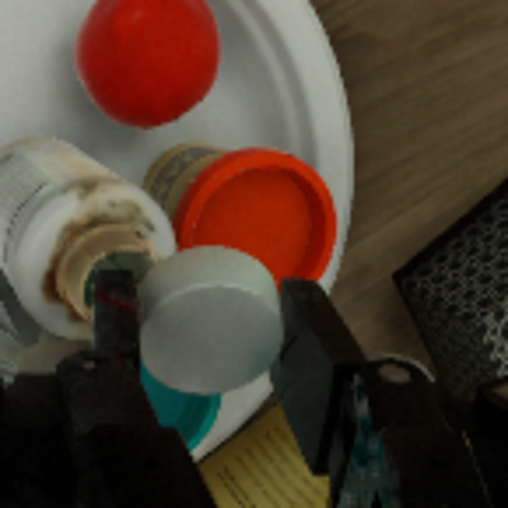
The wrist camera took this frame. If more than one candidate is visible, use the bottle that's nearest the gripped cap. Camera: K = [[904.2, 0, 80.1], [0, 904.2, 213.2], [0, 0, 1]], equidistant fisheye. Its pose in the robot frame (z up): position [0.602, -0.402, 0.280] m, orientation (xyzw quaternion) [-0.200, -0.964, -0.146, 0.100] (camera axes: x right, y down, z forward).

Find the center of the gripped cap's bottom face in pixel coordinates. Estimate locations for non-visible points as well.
(205, 304)
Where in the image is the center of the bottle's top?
(124, 291)
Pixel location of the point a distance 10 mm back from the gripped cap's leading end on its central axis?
(210, 338)
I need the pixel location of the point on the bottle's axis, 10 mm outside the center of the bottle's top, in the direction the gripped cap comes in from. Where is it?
(138, 305)
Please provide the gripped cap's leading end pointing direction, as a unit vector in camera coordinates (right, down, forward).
[0.02, -0.54, 0.84]
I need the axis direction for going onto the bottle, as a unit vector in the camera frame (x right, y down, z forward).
[-0.25, -0.24, 0.94]
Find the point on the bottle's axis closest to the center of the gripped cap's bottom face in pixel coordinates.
(182, 353)
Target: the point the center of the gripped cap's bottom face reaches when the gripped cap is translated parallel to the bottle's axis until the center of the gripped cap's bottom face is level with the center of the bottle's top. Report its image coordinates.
(143, 249)
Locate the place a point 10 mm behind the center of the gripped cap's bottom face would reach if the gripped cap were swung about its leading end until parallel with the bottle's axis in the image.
(226, 322)
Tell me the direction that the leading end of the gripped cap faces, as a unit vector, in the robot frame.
[-0.36, -0.20, -0.91]
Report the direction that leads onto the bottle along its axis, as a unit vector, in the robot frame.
[0.00, 0.00, -1.00]
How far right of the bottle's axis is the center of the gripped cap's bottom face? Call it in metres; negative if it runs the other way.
0.004
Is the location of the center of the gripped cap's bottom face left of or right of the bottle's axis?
right
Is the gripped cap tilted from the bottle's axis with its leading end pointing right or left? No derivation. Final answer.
right
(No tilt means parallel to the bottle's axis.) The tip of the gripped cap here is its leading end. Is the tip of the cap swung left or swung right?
It's swung right.
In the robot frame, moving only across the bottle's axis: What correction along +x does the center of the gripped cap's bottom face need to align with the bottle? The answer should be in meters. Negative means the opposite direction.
0.008
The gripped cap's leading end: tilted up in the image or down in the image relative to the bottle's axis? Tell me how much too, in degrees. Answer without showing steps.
18° up
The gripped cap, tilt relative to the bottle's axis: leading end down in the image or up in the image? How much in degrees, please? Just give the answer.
18° up
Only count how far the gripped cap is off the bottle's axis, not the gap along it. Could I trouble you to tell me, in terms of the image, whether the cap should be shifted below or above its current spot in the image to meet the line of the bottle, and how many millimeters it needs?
Below, 10 mm
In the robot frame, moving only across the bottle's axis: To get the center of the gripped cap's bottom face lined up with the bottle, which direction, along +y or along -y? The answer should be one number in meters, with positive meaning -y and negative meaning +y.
-0.007
